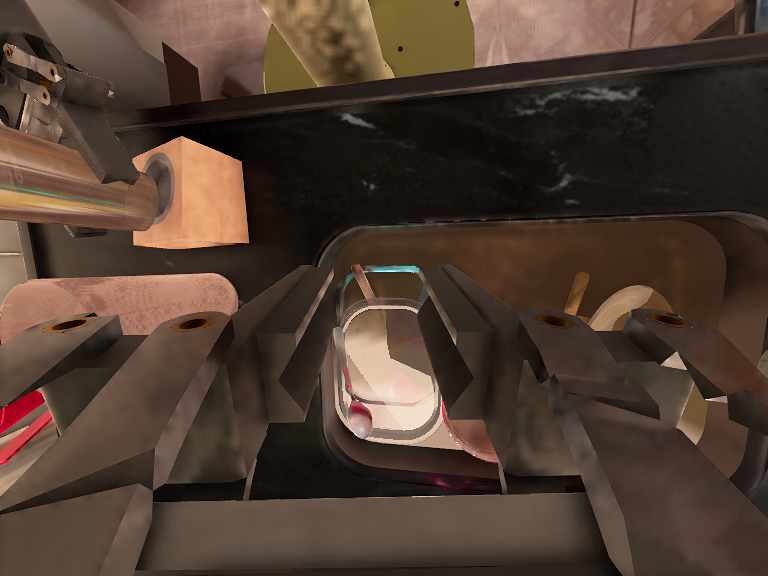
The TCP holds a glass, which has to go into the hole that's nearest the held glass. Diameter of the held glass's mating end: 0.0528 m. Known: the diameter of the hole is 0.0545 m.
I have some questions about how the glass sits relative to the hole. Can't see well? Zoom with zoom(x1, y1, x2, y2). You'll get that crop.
zoom(0, 60, 270, 330)
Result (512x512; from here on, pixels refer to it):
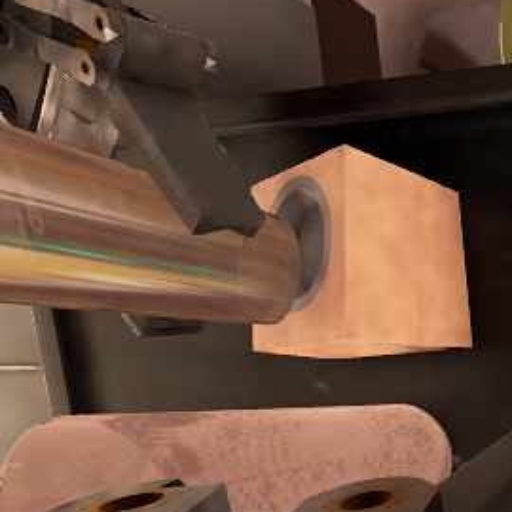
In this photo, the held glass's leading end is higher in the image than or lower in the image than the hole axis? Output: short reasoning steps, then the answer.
Leading end at (277, 272), hole at (295, 244)
Gap along the axis ≈ 10.4 mm
Pushed straight in, it lands at (302, 277)
Its miss has a component of 30.8 px down in the image
Scale that way ≈ 2.04 px/mm
Offset = 30.8 / 2.04 = 15.1 mm
So: lower
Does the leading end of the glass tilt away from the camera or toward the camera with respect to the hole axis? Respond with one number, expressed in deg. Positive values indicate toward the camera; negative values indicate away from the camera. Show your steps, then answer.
Leading end at (277, 272)
50 mm back along its center line: (126, 240)
If it were straight, that would be at (127, 241)
The difference has a component of 1.4 px away from the camera
At about 0.93 px/mm, that's 1.4 / 0.93 = 1.5 mm
Its rear end leans asin(1.5 / 50) = 2° that way, so its leading end points toward the camera
So: +2
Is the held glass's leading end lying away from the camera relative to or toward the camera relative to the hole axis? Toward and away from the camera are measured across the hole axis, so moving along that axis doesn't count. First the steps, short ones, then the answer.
Leading end at (277, 272), hole at (295, 244)
Gap along the axis ≈ 10.4 mm
Pushed straight in, it lands at (302, 277)
Its miss has a component of 10.7 px toward the camera
Scale that way ≈ 1.03 px/mm
Offset = 10.7 / 1.03 = 10.4 mm
So: toward
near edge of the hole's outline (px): (323, 250)
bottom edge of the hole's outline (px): (288, 298)
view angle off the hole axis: 67 degrees
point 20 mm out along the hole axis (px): (245, 232)
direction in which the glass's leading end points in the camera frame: [0.50, 0.00, 0.87]
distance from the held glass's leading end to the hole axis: 18.4 mm
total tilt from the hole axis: 2 degrees
